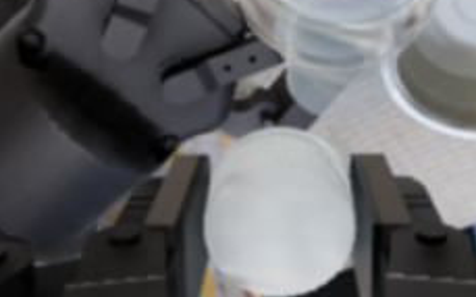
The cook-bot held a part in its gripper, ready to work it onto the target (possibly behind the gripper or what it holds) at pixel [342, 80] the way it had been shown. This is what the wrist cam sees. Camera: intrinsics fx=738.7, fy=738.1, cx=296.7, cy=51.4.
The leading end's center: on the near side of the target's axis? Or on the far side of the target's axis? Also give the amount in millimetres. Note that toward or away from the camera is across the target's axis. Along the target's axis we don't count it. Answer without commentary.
13.8 mm to the far side

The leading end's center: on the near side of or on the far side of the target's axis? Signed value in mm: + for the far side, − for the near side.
13.8

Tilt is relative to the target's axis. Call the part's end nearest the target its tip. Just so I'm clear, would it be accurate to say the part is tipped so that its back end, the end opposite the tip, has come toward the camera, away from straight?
Yes

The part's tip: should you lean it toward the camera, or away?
toward
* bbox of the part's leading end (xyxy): [209, 126, 351, 256]
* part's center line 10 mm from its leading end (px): (279, 217)
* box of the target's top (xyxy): [286, 36, 398, 119]
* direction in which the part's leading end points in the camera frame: [0.00, -0.29, 0.96]
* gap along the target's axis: 21.1 mm
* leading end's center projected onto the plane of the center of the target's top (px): (283, 123)
